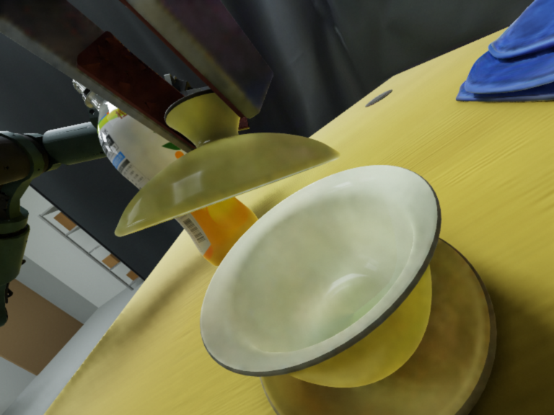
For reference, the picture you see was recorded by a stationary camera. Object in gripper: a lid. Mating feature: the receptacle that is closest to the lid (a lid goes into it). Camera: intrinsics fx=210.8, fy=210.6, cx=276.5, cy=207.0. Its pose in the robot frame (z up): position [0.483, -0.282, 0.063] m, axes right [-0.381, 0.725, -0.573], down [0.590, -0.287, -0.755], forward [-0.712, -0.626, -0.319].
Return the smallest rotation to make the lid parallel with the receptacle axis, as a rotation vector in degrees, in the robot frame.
[5, 20, 0]
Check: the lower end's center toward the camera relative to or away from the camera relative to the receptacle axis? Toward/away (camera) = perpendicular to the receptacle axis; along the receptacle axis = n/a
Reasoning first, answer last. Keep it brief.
Lower end at [238, 194], receptacle at [296, 236]
Gap along the axis ≈ 25.2 mm
Pushed straight in, it lands at [278, 243]
Its miss has a component of 5.6 px away from the camera
Scale that way ≈ 1.18 px/mm
Offset = 5.6 / 1.18 = 4.7 mm
=> Away
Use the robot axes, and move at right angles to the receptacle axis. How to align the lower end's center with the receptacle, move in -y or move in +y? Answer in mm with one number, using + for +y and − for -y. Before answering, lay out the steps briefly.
Move right ≈ 7.3 mm, along [-0.71, 0.71, 0.00]
Move away from the camera ≈ -4.7 mm, along [-0.71, -0.71, 0.00]
y: 7.3 × 0.71 + -4.7 × -0.71 = 8.5 mm
=> 8.5
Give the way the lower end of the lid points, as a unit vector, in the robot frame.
[0.35, -0.09, -0.93]
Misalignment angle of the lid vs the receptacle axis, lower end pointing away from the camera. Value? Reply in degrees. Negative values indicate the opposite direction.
-11
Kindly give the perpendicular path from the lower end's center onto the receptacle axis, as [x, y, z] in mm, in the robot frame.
[-1.8, 8.5, 0.0]
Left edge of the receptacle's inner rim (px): [204, 309]
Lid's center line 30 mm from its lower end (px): [207, 113]
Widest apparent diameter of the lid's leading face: 239 px
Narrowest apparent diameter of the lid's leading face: 3 px
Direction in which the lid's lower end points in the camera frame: [0.34, 0.93, 0.11]
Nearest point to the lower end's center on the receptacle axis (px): [256, 184]
